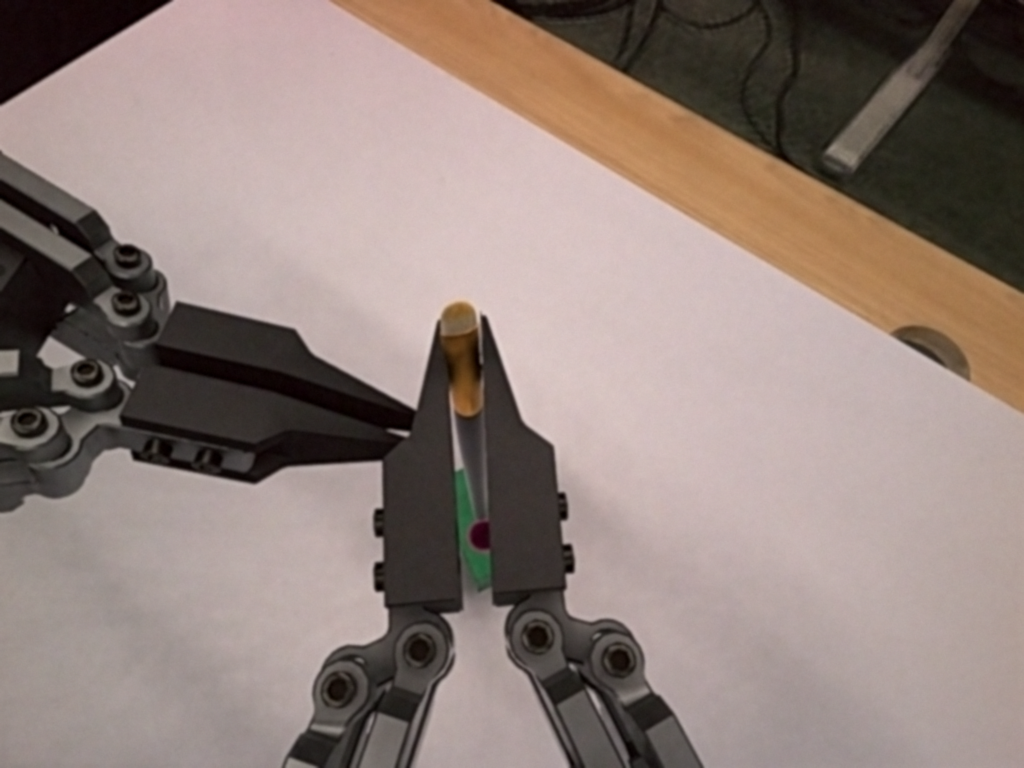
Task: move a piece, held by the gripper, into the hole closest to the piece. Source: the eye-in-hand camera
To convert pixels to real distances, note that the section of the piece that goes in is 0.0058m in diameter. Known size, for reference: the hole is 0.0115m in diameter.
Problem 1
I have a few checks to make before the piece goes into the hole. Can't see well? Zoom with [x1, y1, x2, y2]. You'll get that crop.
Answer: [440, 470, 540, 570]
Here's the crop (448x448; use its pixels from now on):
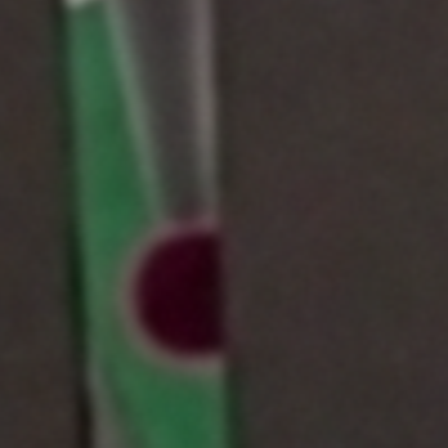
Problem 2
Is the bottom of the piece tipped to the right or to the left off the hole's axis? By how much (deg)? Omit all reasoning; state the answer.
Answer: right, 0.5°
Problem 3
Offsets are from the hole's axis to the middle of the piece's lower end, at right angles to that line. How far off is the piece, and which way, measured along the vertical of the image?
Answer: 3.1 mm toward the top
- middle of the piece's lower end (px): (182, 199)
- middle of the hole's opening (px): (196, 293)
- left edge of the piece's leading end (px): (151, 199)
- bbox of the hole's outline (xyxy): [134, 232, 257, 355]
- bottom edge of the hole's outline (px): (195, 355)
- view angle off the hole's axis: 12.8°
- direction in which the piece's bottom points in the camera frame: [-0.02, 0.43, 0.90]
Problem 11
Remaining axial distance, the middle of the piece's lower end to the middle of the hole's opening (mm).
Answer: Hard to tell when looking along the axis: probably 7 to 36 mm. A look from the side would settle it.
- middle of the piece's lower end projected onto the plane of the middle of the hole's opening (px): (186, 260)
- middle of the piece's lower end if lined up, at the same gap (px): (192, 234)
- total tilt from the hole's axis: 0.6°
